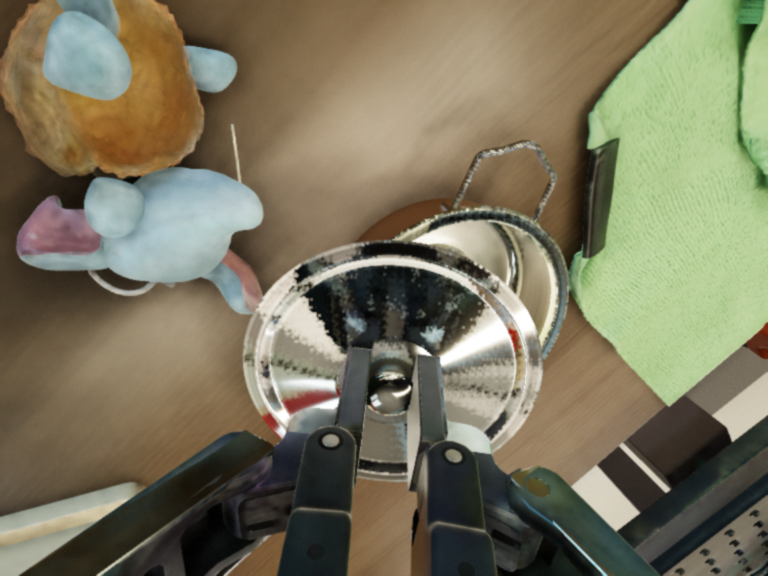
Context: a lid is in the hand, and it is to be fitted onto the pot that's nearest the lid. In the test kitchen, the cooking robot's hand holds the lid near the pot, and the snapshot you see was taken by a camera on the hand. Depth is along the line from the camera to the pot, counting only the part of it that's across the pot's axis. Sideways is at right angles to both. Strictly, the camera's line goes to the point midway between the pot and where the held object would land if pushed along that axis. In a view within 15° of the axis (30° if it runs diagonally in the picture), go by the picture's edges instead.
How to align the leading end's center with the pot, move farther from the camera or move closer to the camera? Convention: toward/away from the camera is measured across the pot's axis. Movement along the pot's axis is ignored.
Farther
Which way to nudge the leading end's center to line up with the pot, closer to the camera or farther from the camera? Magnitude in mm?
17.6 mm farther
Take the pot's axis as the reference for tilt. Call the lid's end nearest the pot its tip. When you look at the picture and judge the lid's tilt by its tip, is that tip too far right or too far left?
The tip is too far right.
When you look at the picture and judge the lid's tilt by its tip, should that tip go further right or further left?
The tip should go further left.
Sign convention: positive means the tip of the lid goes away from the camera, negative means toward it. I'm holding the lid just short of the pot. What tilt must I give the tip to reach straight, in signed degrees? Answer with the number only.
-12
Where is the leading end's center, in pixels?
[391, 374]
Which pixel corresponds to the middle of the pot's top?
[457, 332]
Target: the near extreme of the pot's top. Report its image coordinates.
[397, 235]
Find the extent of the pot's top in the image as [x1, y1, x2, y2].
[330, 207, 569, 432]
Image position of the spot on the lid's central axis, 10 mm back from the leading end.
[389, 393]
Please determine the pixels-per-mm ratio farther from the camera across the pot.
1.9
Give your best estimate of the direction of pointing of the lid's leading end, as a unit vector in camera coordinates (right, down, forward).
[0.05, -0.47, 0.88]
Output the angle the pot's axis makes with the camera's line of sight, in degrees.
43
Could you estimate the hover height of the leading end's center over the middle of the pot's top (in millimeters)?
16.9
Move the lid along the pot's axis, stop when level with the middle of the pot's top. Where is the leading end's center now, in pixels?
[375, 345]
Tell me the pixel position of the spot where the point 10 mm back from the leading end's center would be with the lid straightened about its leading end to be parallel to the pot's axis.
[401, 393]
